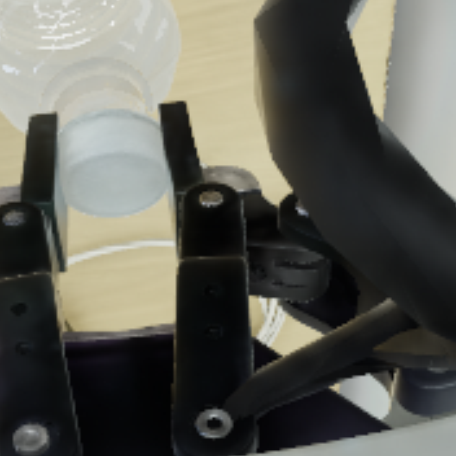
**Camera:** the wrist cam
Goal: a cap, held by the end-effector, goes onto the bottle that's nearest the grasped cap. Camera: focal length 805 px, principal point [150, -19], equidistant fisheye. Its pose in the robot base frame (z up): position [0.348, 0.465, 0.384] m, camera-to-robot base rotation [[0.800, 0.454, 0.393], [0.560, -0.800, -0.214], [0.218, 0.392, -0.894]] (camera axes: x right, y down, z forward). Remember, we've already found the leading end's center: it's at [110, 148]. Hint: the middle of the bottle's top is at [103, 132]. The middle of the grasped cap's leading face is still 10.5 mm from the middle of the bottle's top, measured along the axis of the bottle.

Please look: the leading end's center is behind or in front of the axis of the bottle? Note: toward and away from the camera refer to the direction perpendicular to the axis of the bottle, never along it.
in front
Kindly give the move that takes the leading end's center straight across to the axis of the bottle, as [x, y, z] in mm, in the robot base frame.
[1.3, -1.8, 0.0]
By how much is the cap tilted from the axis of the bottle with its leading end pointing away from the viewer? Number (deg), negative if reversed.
-13
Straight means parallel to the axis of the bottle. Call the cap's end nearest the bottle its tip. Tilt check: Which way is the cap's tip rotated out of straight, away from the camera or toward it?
The tip is rotated 13° toward the camera.
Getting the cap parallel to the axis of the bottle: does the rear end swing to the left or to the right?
right
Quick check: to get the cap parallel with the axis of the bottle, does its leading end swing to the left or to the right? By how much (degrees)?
left, 9°
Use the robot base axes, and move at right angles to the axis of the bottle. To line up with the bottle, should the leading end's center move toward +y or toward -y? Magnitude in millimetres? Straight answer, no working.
-y, 2 mm
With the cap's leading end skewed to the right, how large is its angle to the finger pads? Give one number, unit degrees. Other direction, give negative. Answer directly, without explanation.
0
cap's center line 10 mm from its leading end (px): [113, 180]
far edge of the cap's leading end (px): [123, 182]
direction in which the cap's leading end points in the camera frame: [-0.10, -0.62, 0.78]
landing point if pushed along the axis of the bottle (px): [103, 124]
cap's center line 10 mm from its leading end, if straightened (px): [118, 172]
